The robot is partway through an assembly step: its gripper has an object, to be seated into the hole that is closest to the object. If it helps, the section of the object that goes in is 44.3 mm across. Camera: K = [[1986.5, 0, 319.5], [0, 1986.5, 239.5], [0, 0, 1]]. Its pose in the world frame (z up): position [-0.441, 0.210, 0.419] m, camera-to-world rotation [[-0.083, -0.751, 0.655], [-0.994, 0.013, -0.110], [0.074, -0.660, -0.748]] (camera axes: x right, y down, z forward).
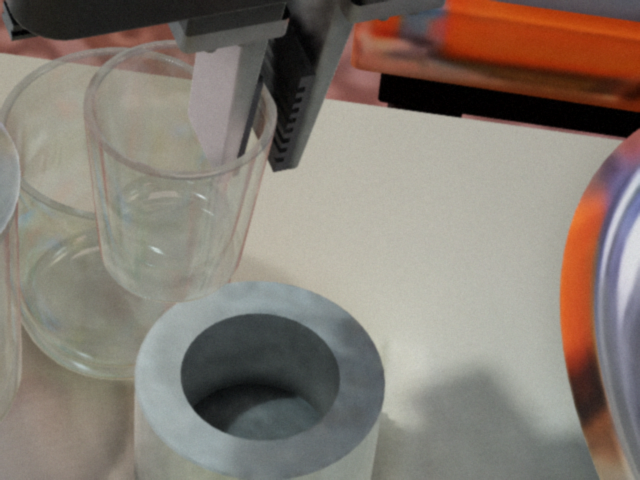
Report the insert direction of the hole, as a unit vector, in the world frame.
[0.00, 0.00, -1.00]
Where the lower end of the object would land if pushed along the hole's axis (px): (168, 340)
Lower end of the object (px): (170, 250)
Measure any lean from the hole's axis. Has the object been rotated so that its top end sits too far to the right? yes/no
yes
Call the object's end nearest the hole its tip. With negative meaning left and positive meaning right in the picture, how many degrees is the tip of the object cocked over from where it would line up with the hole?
-2°
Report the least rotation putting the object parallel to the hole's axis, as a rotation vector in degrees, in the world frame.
[-2, 1, 0]
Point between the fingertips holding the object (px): (243, 139)
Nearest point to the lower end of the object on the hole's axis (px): (268, 286)
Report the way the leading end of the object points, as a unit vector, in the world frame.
[0.01, 0.03, -1.00]
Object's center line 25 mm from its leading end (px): (174, 188)
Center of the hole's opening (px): (260, 375)
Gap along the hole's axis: 39.2 mm
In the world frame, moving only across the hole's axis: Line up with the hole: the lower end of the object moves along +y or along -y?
-y
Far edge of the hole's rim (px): (262, 313)
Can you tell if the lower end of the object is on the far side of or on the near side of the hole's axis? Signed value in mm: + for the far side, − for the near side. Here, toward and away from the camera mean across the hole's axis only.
10.6
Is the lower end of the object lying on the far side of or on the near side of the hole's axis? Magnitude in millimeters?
Far side, 10.6 mm
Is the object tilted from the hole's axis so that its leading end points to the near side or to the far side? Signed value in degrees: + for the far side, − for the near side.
1
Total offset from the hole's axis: 28.7 mm
